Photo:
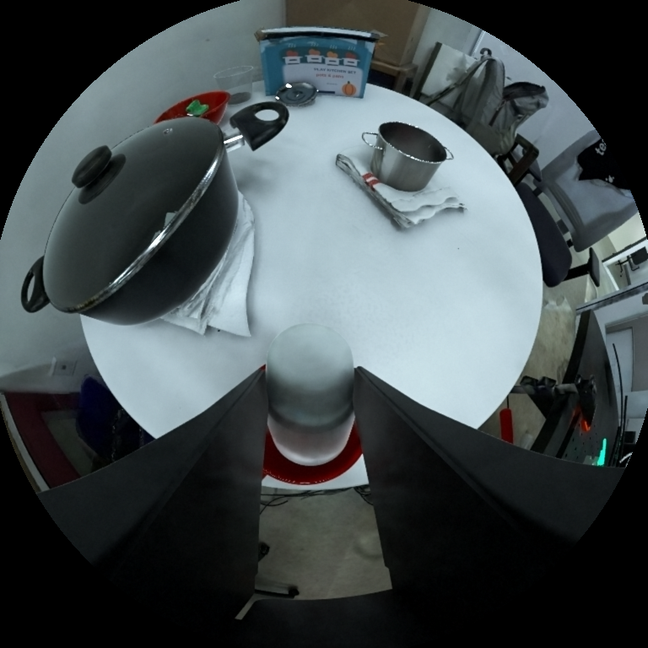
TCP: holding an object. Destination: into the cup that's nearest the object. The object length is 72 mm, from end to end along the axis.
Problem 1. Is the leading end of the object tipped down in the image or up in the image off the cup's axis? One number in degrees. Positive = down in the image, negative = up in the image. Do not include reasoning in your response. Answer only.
28
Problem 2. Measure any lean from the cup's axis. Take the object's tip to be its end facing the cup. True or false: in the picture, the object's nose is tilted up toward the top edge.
False
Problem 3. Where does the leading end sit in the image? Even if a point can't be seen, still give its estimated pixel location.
[310, 427]
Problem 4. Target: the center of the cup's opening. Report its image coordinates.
[303, 423]
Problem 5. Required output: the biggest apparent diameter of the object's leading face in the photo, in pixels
78
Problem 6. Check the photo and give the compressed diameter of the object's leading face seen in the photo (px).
73
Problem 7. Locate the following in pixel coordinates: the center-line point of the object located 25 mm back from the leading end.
[310, 415]
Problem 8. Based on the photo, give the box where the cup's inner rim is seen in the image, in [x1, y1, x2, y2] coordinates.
[241, 361, 365, 479]
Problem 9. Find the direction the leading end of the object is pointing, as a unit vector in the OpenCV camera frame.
[-0.06, 0.64, 0.77]
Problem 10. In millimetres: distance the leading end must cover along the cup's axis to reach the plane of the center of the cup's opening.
Hard to tell when looking along the axis: about 13 to 29 mm. A side view would settle it.
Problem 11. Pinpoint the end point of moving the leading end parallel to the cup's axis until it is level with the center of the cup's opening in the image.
[309, 422]
